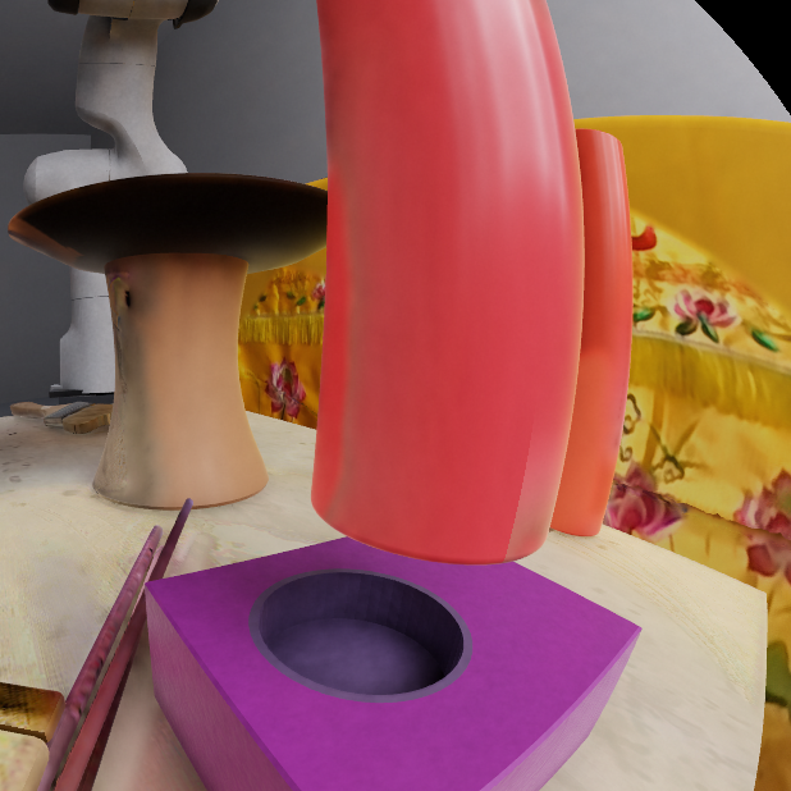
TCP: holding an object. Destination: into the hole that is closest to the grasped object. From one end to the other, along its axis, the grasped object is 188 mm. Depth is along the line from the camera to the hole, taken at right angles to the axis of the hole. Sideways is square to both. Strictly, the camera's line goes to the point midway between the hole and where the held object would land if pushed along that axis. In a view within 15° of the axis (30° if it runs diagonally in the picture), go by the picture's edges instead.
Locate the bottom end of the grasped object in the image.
(428, 514)
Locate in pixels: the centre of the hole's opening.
(362, 622)
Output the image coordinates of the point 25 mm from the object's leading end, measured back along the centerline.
(446, 345)
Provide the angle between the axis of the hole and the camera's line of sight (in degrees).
56.6
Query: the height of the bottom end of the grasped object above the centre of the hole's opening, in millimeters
24
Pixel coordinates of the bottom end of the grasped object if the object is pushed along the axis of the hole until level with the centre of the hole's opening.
(402, 644)
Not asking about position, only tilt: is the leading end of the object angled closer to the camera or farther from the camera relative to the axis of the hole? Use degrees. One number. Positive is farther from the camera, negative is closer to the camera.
-1.3
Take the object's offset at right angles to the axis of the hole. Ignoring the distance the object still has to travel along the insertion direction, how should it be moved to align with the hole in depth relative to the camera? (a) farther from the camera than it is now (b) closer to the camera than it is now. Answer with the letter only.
a
